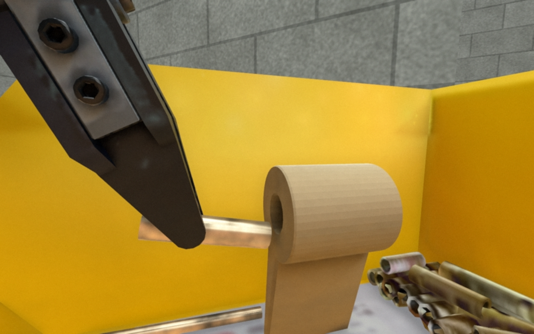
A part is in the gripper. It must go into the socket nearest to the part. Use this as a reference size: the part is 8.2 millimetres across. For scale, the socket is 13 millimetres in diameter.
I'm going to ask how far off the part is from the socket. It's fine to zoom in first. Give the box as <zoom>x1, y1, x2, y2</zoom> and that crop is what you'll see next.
<zoom>180, 190, 320, 330</zoom>
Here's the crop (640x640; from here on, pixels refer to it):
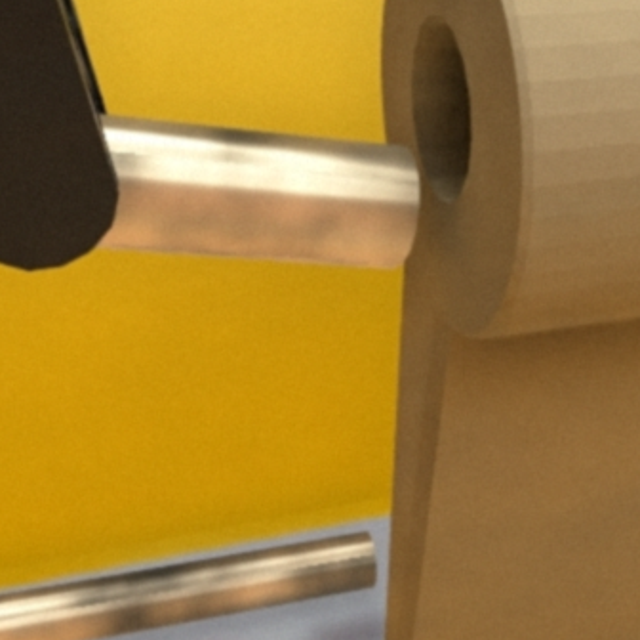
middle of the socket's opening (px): [439, 107]
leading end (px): [397, 206]
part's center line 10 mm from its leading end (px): [259, 194]
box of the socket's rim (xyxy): [411, 14, 471, 202]
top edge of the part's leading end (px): [402, 145]
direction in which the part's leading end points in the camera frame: [0.93, 0.17, 0.31]
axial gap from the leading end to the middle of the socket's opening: 3.0 mm
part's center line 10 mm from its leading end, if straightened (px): [257, 221]
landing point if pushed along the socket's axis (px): [437, 202]
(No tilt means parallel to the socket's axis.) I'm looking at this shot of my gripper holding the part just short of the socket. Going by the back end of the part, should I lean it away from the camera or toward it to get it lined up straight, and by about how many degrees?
Away from the camera, 4.5°
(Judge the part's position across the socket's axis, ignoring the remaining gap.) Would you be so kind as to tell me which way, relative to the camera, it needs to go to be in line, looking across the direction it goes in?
Toward the camera
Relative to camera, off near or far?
Far
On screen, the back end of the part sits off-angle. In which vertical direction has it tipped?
Up
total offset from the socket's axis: 7.0 mm
